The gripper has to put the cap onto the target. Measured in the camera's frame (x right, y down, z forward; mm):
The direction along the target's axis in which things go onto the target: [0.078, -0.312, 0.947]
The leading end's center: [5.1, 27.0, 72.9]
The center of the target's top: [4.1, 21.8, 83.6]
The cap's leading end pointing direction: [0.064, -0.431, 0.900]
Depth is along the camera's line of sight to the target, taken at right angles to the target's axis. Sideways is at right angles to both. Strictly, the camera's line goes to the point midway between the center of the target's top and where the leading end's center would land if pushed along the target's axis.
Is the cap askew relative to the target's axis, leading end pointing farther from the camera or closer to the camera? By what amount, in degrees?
7° closer

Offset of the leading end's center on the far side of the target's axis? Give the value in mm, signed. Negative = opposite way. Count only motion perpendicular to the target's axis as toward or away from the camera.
1.5

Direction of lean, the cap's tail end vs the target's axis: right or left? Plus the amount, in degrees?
1° right

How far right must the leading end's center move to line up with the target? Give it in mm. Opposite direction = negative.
-2.0
